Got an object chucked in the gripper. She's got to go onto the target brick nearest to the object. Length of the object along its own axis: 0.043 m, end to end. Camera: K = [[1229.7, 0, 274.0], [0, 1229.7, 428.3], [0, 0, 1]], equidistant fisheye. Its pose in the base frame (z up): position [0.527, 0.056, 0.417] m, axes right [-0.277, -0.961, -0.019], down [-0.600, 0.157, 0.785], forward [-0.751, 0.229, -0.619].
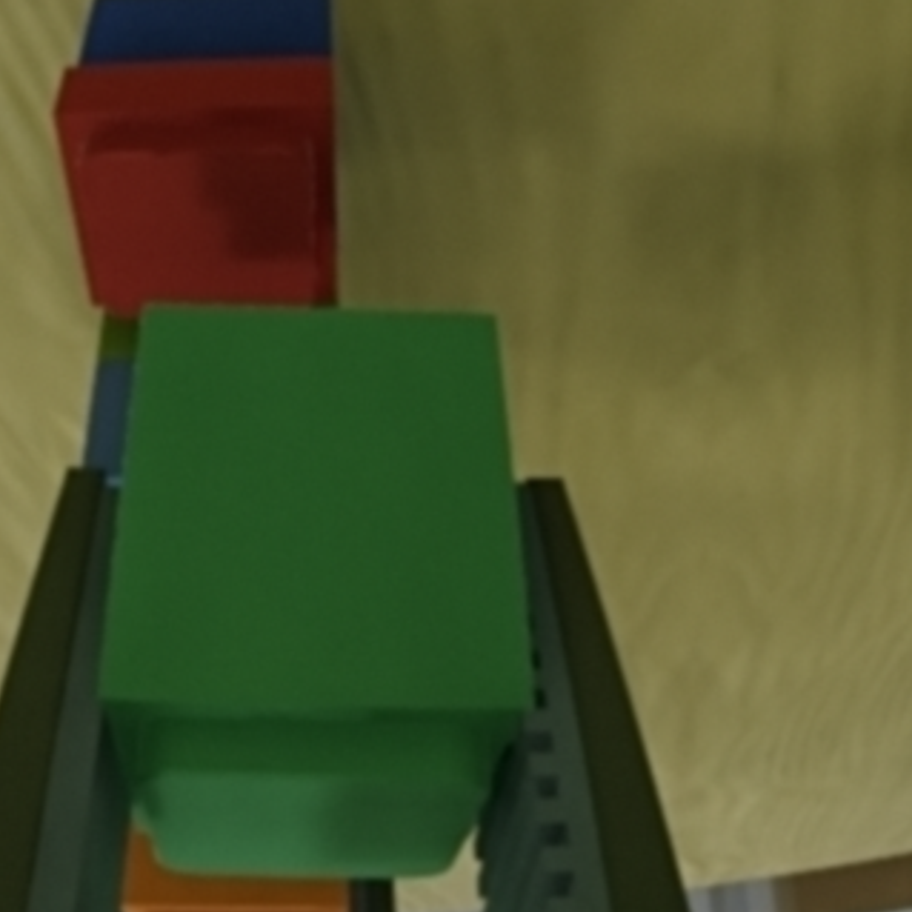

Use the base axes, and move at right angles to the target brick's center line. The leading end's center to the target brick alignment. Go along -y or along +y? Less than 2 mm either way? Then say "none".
+y
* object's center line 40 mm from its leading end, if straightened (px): (314, 792)

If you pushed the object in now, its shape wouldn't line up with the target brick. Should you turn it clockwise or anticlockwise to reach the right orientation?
Turn it anticlockwise.

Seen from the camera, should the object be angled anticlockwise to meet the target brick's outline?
Yes

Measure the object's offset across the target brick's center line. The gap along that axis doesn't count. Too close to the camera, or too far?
Too close.

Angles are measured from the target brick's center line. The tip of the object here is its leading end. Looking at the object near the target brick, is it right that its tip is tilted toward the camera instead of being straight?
Yes

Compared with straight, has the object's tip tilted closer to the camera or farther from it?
Closer to the camera.
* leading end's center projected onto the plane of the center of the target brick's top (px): (314, 219)
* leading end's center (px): (314, 413)

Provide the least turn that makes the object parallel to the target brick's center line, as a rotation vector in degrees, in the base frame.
[1, 2, 0]

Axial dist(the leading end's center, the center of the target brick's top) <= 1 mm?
no
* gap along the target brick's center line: 0.029 m
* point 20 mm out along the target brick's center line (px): (189, 367)

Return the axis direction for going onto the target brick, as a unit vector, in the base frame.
[0.00, 0.00, -1.00]
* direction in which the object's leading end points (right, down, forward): [0.03, -0.80, 0.59]

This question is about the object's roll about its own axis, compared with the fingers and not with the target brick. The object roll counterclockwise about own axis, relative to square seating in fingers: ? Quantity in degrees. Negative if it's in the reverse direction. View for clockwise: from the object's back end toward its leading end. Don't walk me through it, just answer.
0
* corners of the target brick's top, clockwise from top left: (69, 155), (312, 148), (316, 317), (103, 321)

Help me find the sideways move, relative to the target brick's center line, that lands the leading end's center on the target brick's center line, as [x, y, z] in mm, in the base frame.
[0.3, 13.8, 0.0]
